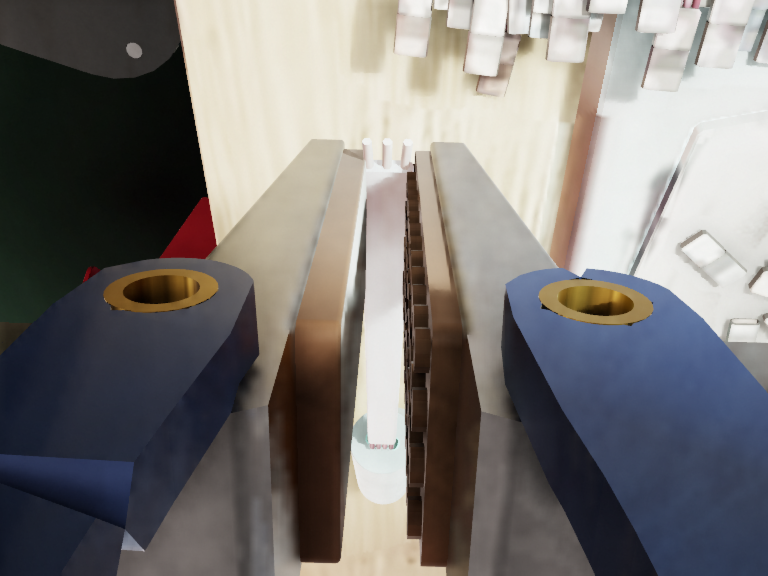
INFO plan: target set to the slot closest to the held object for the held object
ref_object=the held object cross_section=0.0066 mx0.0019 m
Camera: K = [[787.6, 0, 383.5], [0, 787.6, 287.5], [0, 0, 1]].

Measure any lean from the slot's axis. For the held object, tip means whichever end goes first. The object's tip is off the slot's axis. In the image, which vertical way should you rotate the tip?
Up
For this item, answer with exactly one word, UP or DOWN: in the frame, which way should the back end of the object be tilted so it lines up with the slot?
DOWN
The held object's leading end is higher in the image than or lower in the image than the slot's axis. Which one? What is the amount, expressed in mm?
Lower, 2.1 mm
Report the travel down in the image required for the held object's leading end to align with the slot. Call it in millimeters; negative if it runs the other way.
-2.1
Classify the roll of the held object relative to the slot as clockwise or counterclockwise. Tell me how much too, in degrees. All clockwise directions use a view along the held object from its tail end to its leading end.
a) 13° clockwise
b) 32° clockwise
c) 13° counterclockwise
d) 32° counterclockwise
c
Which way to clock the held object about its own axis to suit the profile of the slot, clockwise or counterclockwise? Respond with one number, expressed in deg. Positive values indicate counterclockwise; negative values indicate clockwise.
-13
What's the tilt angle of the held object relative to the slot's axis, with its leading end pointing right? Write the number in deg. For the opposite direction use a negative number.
-1
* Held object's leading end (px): (381, 447)
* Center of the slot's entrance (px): (382, 440)
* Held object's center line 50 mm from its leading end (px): (383, 359)
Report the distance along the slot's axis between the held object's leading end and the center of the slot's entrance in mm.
Hard to tell from nearly end-on: roughly 0 to 10 mm. A side view would settle it.
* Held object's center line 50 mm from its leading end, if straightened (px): (379, 390)
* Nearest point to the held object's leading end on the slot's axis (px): (382, 438)
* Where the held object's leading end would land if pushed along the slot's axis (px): (381, 449)
